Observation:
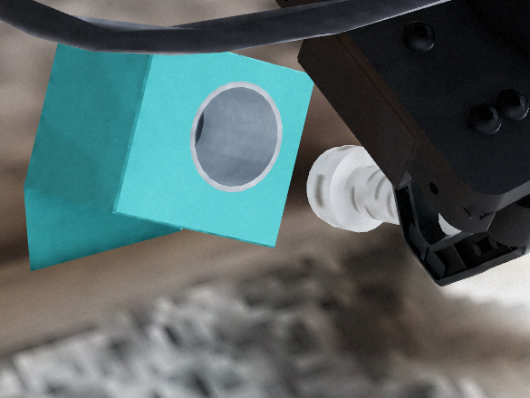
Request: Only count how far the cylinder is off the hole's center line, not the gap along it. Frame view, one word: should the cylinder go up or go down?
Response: up

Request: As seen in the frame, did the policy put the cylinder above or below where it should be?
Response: Below

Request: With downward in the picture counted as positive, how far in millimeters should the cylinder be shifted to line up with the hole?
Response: -5 mm

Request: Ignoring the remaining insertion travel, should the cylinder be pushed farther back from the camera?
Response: No.
